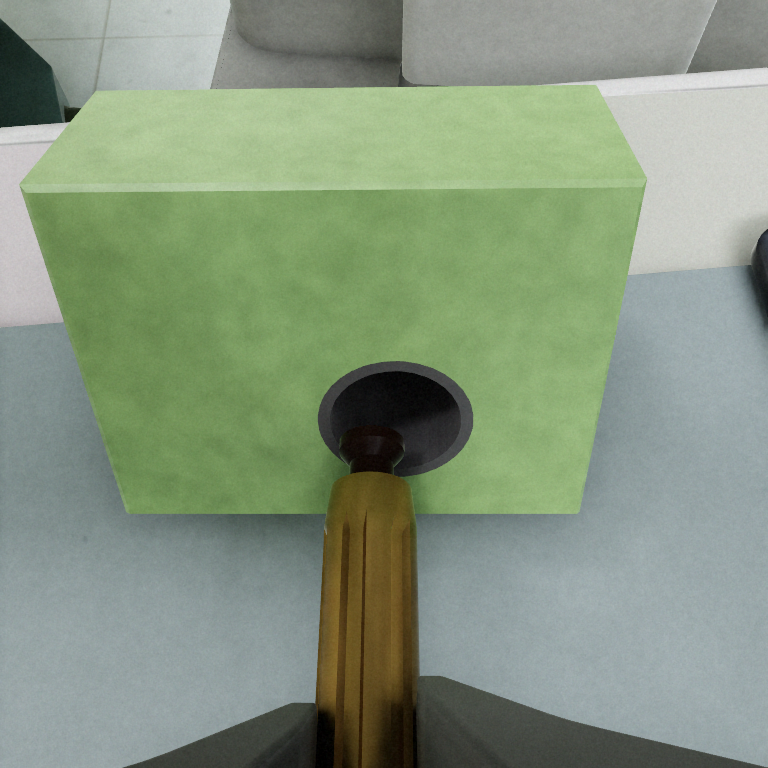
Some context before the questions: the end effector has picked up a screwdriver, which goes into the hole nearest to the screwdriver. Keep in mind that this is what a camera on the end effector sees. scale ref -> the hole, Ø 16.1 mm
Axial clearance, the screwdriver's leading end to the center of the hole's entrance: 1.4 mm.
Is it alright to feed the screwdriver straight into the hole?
No. Tilt the screwdriver's tail end 15° closer to the camera, pivoting on its leading end. Move the screwdriver 2.8 mm right. Then slide it straight in.
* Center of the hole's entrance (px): [395, 422]
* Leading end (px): [371, 440]
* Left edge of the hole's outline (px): [329, 421]
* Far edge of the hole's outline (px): [393, 468]
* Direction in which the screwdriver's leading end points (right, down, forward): [0.01, -0.82, 0.58]
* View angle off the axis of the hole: 42°
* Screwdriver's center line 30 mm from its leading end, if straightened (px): [363, 659]
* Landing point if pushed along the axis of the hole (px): [372, 433]
